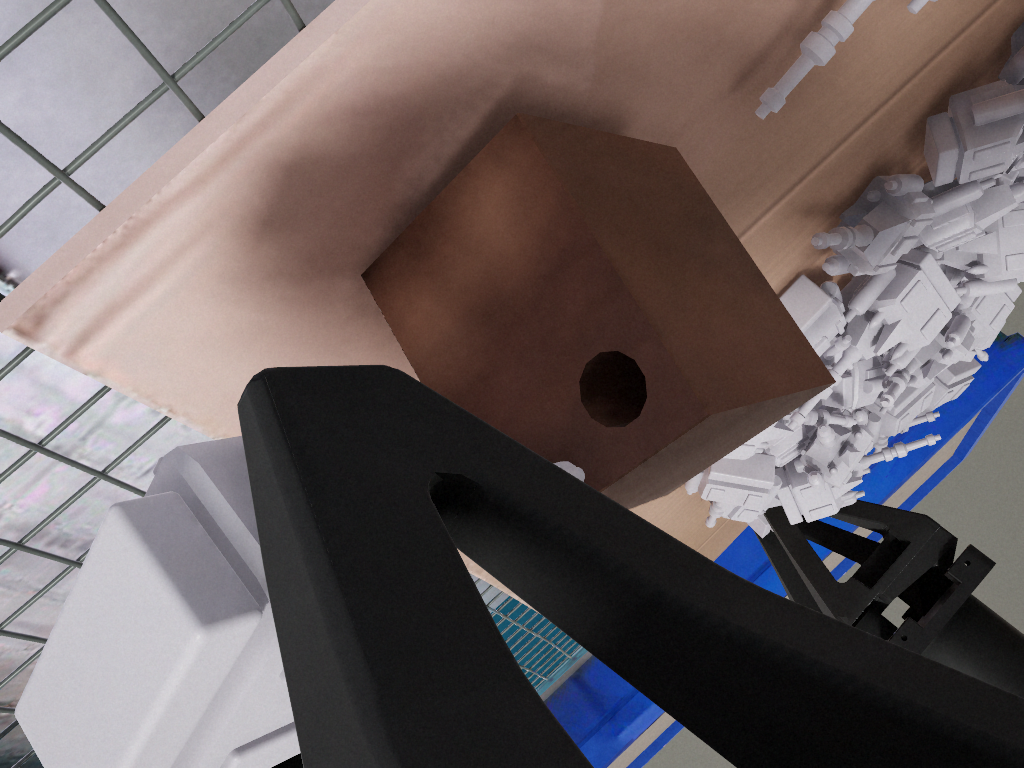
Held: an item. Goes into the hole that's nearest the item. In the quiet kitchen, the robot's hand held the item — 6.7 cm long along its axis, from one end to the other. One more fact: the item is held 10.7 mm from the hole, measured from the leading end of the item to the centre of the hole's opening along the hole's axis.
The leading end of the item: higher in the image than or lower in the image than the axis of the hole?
Lower
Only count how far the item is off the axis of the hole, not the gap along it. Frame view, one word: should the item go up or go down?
up
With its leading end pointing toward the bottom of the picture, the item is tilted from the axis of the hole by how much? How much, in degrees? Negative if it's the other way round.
0
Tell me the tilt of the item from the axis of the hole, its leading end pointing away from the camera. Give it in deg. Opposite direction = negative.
-1
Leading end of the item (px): (577, 475)
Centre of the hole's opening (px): (612, 389)
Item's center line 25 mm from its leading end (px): (446, 514)
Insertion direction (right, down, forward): [0.58, -0.09, 0.81]
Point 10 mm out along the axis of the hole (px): (571, 396)
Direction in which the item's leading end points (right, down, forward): [0.59, -0.09, 0.80]
